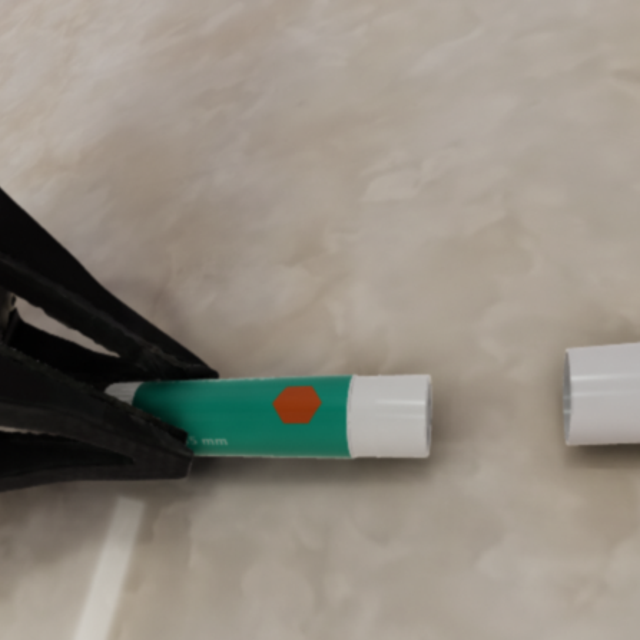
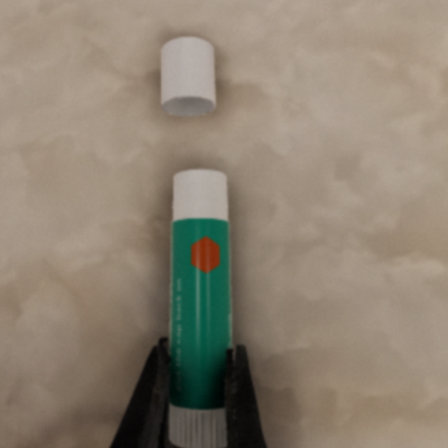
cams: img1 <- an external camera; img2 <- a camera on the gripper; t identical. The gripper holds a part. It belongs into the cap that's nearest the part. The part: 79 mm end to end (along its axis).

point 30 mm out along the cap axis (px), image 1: [411, 406]
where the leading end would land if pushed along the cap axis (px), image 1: [568, 409]
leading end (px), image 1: [429, 416]
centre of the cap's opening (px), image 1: [566, 397]
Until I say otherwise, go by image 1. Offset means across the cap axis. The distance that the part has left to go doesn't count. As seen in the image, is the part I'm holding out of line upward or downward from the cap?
downward
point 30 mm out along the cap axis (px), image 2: [189, 190]
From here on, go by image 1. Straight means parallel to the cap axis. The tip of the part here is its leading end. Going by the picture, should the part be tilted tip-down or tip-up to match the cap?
tip-up
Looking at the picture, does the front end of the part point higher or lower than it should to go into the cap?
lower
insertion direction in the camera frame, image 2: [-0.01, -0.98, 0.20]
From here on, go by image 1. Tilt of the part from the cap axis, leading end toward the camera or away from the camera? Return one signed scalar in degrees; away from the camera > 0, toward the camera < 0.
3
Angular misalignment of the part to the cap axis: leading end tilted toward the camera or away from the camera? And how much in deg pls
away, 3 degrees
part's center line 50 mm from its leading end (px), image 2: [200, 333]
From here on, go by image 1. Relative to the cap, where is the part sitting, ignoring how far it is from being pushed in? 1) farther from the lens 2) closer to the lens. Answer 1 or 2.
2
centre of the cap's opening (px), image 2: [188, 106]
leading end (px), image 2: [200, 176]
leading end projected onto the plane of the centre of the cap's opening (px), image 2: [198, 104]
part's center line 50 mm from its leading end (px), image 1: [215, 417]
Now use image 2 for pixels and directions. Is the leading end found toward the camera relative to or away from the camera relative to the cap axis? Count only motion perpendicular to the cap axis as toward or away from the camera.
toward
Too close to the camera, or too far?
Too close.
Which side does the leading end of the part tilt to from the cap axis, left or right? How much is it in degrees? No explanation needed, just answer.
right, 1 degree
